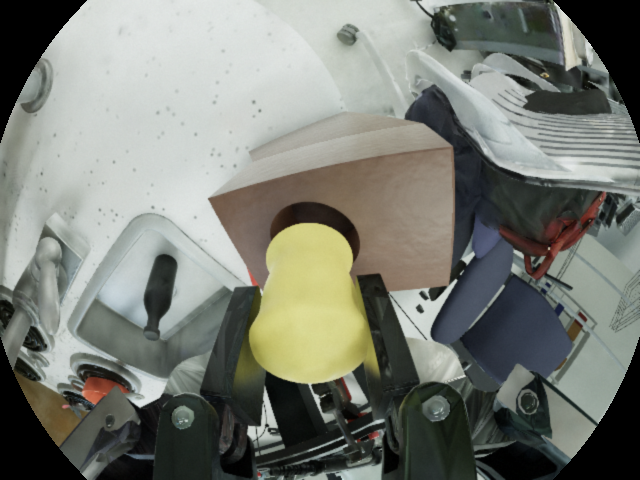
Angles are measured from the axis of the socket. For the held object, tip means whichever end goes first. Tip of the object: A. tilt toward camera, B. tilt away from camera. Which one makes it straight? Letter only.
A
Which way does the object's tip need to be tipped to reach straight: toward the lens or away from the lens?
Toward the lens, by 12.4°.
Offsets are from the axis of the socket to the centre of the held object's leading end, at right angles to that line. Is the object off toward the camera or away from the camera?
away from the camera
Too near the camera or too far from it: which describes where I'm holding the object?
Too far from it.
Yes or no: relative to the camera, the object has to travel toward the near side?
Yes
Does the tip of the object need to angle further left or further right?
Further right
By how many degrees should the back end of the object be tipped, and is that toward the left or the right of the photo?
10.7°, toward the left.
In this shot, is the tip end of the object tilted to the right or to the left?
It's tilted to the left.
